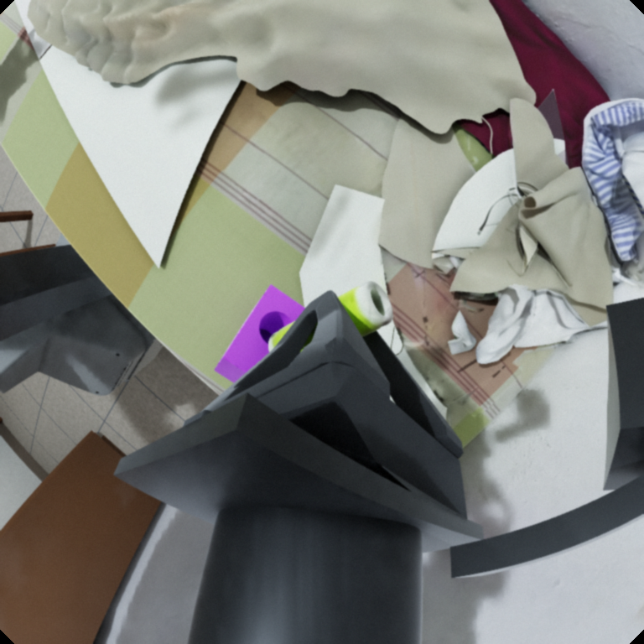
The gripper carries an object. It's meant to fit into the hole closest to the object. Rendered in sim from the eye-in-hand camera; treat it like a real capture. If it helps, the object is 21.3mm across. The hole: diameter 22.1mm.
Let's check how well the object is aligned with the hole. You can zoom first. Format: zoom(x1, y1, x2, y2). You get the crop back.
zoom(220, 250, 410, 440)
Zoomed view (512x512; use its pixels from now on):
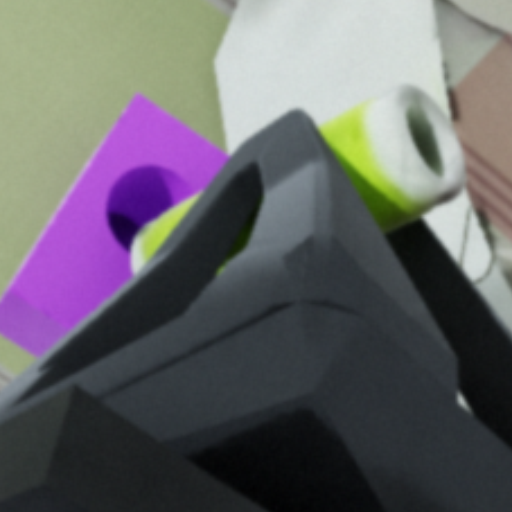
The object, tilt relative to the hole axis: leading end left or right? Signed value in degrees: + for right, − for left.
-21.6
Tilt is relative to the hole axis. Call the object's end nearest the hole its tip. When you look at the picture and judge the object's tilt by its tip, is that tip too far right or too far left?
The tip is too far left.
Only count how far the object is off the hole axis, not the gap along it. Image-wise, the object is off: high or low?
Low
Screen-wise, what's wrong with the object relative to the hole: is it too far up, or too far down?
It's too far down on the screen.
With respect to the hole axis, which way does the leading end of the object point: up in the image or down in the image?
down
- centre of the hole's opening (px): [154, 212]
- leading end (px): [167, 270]
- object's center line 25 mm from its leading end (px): [254, 227]
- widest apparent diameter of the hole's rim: 100 px
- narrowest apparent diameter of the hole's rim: 91 px
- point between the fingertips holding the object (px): [323, 169]
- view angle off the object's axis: 45.7°
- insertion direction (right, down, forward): [-0.43, 0.29, 0.86]
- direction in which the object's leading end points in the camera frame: [-0.73, 0.37, 0.58]
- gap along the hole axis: 10.6 mm
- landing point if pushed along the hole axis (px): [152, 280]
